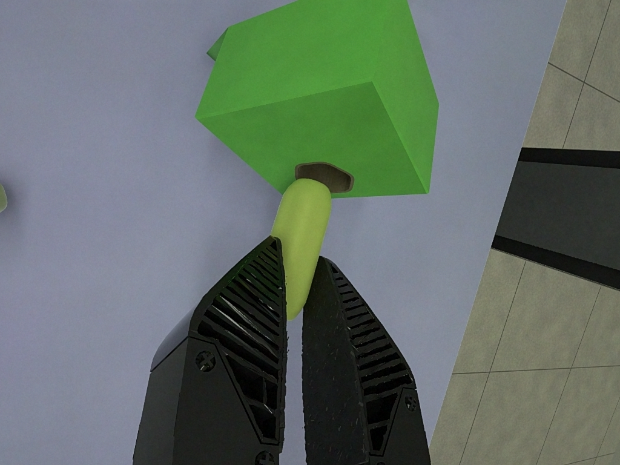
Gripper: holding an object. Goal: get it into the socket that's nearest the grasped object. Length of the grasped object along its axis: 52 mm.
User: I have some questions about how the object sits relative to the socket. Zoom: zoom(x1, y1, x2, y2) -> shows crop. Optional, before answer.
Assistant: zoom(220, 110, 400, 290)
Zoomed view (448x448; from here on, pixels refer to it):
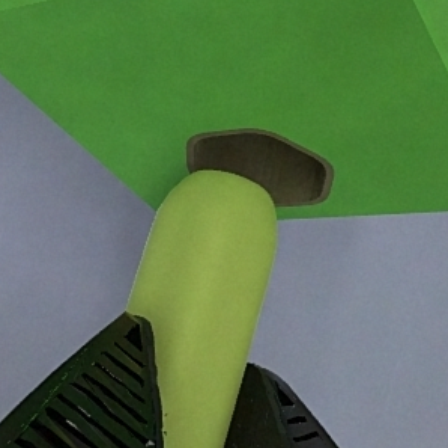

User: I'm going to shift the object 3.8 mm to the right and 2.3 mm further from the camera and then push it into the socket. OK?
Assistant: Not yet. Tilt the object's rear end 3° to the right and 6° nearer to the camera, pivoting on its leading end. Then make that move, and push it straight in.

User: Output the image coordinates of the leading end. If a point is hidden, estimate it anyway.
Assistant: (230, 187)

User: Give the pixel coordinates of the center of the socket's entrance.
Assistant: (258, 170)

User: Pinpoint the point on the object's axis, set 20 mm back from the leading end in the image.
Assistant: (195, 305)

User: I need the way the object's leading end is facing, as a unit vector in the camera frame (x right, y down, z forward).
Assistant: [0.27, -0.93, 0.24]

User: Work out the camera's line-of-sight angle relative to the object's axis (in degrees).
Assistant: 69

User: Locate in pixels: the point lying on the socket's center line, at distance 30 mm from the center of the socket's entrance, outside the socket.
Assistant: (220, 343)

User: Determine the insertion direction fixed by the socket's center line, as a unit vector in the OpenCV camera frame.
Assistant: [0.21, -0.92, 0.33]

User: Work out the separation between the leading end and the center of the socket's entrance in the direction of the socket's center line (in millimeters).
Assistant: 5.2

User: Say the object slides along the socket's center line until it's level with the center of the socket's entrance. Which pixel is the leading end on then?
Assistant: (237, 158)
